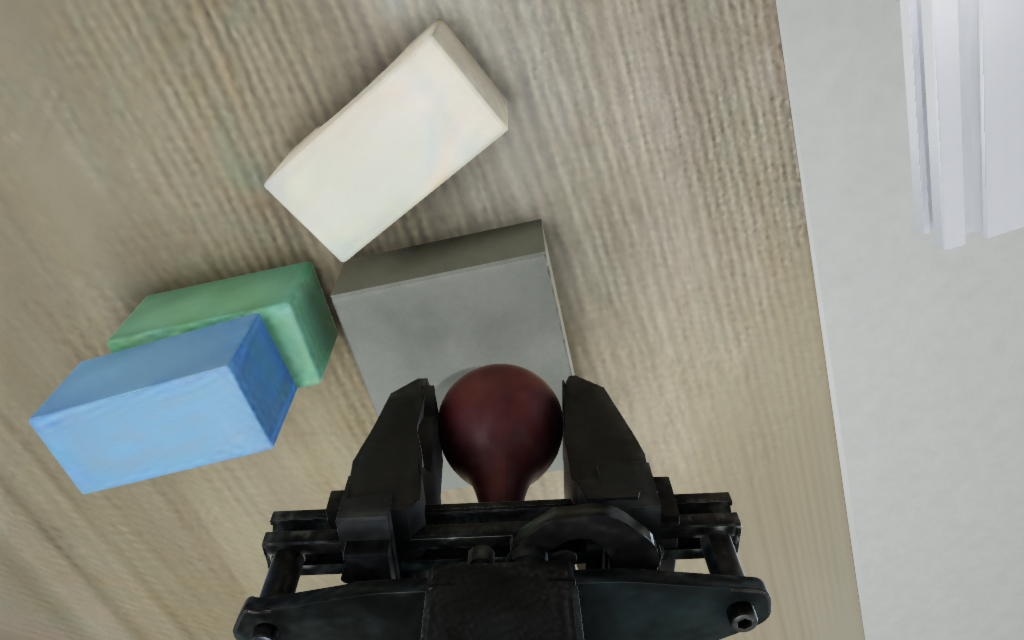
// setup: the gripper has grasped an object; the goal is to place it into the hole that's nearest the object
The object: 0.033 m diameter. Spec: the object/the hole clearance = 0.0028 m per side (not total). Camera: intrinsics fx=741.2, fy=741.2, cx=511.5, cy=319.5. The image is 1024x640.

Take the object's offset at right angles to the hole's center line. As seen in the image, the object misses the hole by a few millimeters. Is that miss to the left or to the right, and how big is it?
To the right, 4 mm
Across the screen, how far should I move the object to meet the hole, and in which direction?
4 mm to the left
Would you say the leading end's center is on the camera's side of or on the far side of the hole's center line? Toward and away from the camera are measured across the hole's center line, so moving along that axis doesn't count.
Camera's side
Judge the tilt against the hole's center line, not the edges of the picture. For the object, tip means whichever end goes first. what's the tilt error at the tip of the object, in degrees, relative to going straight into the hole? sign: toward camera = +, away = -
+7°
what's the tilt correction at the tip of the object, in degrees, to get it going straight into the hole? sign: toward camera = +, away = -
-7°
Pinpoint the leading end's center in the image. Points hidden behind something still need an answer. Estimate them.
[500, 402]
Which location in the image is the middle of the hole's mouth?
[485, 416]
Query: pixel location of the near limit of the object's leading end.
[501, 360]
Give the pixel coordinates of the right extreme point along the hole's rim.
[546, 416]
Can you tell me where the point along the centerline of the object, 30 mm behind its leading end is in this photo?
[501, 487]
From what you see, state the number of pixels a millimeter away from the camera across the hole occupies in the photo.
2.5
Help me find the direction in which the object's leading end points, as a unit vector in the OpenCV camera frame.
[-0.02, -0.59, 0.81]
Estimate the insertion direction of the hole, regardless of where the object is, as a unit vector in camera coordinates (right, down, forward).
[-0.02, -0.50, 0.87]
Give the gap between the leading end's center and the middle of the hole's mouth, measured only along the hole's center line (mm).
28 mm
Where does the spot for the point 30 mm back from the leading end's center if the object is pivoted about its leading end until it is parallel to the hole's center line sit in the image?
[500, 477]
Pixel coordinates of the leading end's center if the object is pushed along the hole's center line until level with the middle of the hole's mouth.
[500, 348]
